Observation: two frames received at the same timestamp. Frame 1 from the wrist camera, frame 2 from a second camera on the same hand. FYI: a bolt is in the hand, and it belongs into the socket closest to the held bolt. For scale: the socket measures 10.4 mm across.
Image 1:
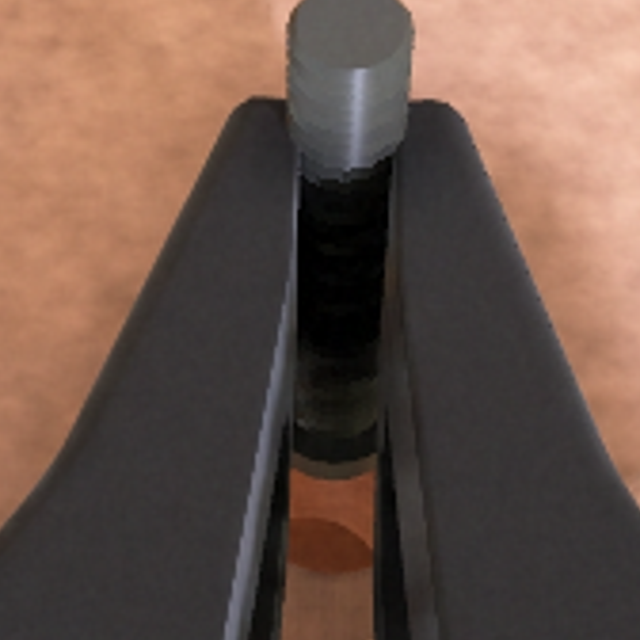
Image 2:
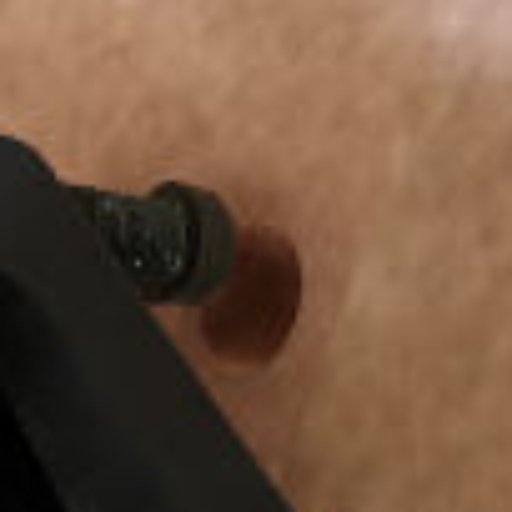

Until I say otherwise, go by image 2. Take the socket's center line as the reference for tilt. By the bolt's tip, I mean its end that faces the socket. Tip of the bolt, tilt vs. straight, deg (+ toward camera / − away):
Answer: 3°
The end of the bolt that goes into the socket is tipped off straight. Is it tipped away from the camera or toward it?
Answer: toward
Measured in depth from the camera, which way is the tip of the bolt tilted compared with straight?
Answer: Toward the camera
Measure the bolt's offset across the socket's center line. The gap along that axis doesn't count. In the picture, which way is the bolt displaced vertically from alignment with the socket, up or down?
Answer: Up
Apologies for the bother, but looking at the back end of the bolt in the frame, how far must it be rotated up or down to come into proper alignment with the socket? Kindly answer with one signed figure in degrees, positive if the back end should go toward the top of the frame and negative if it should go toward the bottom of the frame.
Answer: +4°
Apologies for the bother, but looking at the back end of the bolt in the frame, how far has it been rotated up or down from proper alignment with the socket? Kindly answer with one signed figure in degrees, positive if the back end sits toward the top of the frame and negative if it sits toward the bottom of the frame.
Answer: -4°
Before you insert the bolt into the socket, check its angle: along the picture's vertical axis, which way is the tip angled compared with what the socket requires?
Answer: Up
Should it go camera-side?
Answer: Yes.
